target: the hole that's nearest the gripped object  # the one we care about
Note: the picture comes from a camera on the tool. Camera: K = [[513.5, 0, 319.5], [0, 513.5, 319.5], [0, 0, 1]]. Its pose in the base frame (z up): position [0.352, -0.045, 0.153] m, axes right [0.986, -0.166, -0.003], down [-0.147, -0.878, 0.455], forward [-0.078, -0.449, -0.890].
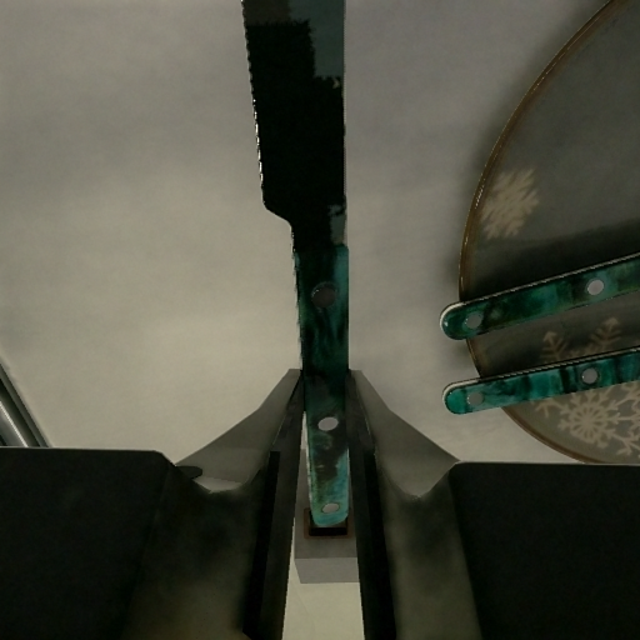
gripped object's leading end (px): (329, 517)
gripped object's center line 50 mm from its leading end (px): (326, 433)
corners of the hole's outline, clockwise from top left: (308, 510), (347, 509), (348, 535), (308, 536)
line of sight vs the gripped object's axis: 29°
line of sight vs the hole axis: 16°
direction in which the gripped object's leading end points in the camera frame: [0.03, 0.77, 0.64]
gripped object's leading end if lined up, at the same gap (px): (327, 522)
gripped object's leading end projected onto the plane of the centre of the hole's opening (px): (329, 517)
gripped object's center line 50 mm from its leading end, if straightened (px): (327, 466)

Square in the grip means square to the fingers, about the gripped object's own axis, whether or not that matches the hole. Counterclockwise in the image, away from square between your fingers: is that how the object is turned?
Yes

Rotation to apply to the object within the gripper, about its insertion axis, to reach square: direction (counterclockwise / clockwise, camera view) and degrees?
clockwise, 13°

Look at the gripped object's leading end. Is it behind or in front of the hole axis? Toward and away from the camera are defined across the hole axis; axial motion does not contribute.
behind

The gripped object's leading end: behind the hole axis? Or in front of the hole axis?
behind

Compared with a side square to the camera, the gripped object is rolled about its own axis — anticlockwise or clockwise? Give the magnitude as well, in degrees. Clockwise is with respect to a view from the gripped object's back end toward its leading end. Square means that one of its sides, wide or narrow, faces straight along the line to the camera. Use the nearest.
anticlockwise, 10°

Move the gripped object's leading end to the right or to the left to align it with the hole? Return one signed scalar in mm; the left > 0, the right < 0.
0.5

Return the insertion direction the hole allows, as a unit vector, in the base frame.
[-0.13, -0.89, -0.43]

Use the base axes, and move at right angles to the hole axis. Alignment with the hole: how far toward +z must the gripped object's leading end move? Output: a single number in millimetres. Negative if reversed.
1.6

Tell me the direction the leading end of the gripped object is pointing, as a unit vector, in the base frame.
[-0.13, -0.97, -0.22]

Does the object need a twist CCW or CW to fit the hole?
It needs an 11° twist CW.

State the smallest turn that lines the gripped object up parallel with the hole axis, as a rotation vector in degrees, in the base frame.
[13, -2, 0]

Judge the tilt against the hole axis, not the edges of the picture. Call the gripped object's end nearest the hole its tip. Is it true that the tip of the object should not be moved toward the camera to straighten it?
Yes

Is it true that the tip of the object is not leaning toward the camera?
No
